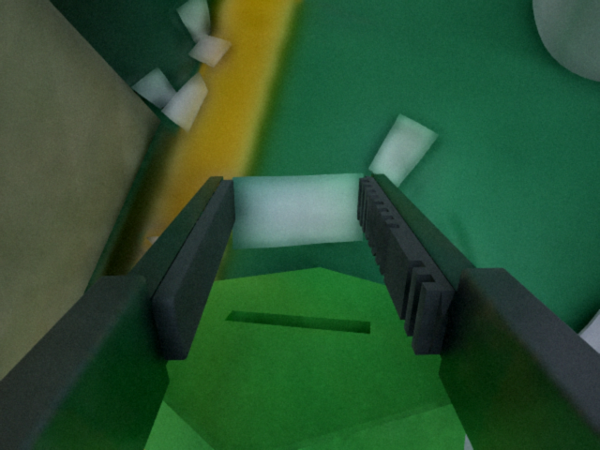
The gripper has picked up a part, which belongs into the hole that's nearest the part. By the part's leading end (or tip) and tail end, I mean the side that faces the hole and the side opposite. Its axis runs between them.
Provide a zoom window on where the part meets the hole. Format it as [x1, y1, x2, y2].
[150, 150, 390, 390]
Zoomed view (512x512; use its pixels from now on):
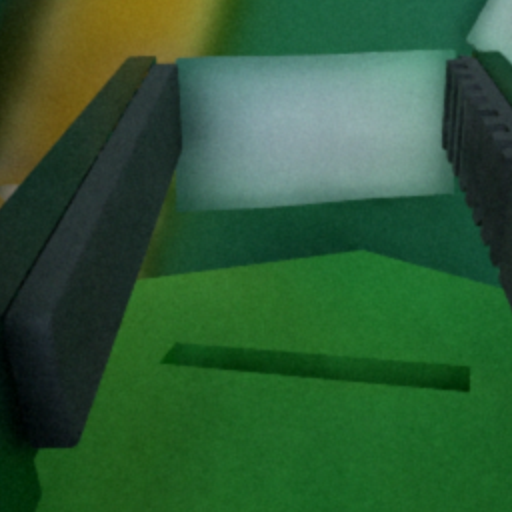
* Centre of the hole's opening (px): (312, 365)
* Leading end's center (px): (315, 204)
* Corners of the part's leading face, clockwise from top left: (179, 206), (448, 196), (453, 201), (176, 212)
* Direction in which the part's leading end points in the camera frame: [0.03, 0.98, 0.20]
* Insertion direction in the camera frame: [0.02, 0.97, 0.22]
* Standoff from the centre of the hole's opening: 19.9 mm
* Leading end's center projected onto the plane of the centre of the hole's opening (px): (318, 336)
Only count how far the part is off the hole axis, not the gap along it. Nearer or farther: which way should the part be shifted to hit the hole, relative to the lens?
Nearer
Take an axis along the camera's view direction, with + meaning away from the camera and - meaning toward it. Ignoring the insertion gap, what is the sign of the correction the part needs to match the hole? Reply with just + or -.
-
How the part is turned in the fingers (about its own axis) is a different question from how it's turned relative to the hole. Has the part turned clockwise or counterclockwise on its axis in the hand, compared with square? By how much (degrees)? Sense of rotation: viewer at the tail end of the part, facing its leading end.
1.5 degrees counterclockwise
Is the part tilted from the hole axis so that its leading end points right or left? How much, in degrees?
0.5 degrees right
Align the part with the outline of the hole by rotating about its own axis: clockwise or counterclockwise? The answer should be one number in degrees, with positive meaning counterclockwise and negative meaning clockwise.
-14.5
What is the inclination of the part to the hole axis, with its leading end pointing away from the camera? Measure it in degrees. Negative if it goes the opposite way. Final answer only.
-1.4
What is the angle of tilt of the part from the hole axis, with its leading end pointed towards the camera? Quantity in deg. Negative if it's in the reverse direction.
1.4
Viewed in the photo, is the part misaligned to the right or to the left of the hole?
Right
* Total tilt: 1.5 degrees
